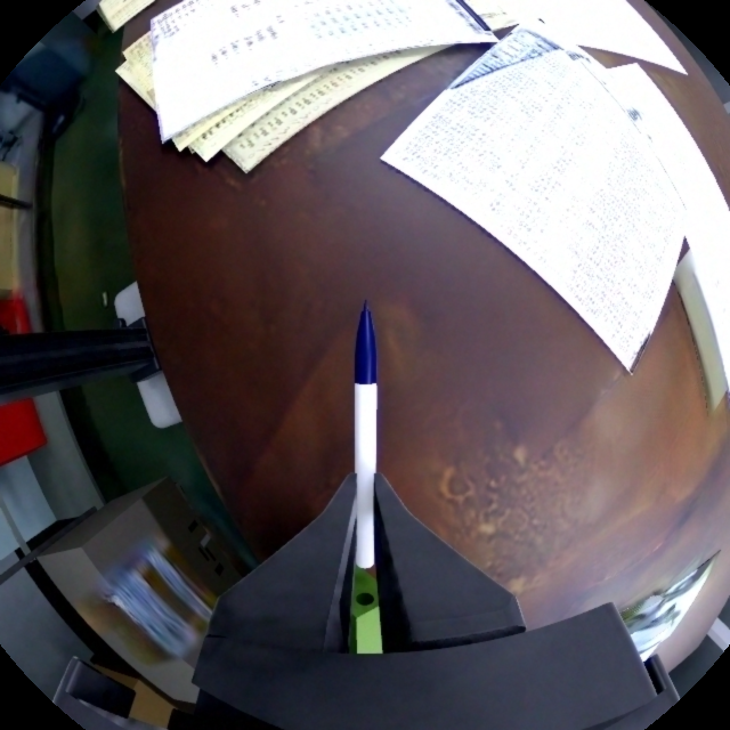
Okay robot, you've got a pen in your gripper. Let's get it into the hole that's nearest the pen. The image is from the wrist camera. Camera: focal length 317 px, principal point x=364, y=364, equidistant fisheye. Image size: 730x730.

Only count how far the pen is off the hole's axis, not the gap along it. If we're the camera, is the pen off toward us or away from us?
away from us

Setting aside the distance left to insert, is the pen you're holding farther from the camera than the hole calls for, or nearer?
Farther
